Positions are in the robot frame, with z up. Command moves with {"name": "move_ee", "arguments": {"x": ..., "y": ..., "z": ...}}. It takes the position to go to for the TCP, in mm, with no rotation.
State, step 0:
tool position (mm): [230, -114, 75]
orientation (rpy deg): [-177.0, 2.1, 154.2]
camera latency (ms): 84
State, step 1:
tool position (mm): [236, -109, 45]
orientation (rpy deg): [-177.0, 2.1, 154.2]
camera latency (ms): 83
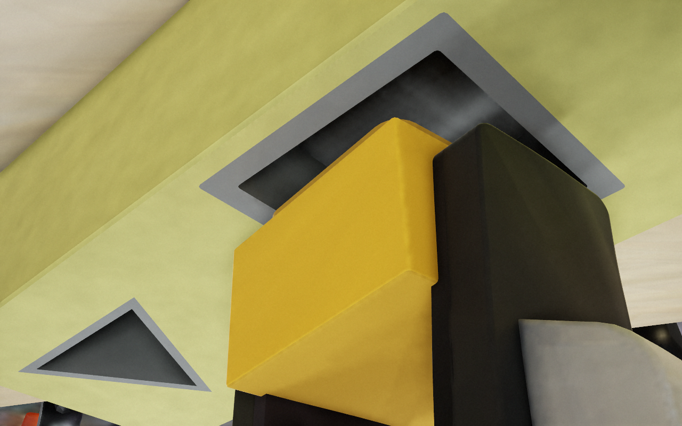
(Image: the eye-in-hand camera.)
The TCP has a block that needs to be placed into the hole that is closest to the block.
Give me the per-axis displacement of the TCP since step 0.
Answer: [6, 5, -30]
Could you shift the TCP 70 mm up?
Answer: {"name": "move_ee", "arguments": {"x": 236, "y": -109, "z": 115}}
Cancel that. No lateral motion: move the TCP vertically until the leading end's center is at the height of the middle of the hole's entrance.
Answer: {"name": "move_ee", "arguments": {"x": 236, "y": -109, "z": 44}}
